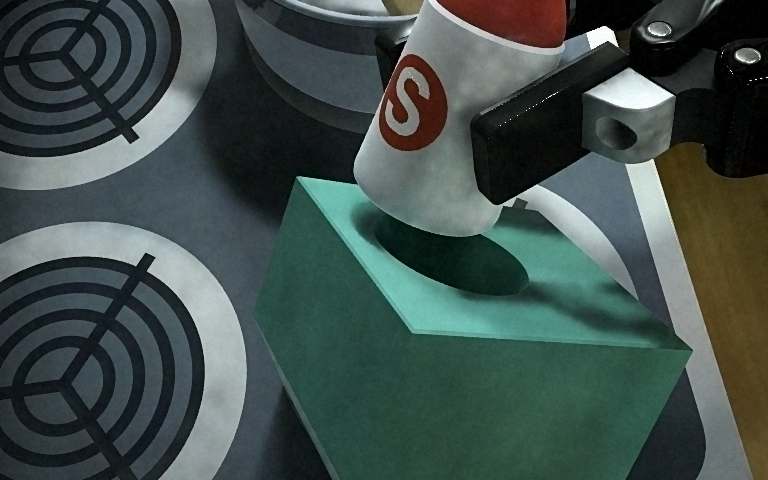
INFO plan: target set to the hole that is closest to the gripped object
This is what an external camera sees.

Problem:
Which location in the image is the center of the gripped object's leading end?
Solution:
(423,196)

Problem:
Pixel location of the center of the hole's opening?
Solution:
(451,251)

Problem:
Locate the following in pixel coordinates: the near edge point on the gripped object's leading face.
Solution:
(408,228)

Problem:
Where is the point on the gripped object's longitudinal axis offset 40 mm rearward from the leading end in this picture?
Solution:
(487,41)

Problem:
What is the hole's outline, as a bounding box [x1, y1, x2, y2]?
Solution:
[373, 212, 528, 295]

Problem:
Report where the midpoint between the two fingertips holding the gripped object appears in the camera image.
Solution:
(428,120)

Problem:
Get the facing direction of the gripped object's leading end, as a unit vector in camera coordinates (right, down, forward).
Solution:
[-0.33, 0.82, 0.48]

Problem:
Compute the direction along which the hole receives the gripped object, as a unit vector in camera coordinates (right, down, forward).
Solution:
[-0.32, 0.87, 0.38]

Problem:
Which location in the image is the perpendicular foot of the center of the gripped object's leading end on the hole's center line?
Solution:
(465,216)

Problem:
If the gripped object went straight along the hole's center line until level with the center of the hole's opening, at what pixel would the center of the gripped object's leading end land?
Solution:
(410,232)

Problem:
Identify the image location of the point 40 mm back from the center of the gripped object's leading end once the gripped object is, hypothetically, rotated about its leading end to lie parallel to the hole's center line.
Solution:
(483,35)

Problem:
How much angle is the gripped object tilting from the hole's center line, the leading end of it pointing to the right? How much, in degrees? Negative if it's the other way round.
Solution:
-2

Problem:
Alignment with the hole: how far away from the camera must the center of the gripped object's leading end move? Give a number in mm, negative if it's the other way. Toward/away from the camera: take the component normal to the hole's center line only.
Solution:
-2.2

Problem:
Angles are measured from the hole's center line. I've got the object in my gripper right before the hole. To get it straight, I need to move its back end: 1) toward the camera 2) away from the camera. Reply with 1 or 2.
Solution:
2

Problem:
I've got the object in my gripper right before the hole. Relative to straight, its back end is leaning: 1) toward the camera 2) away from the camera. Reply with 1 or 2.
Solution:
1
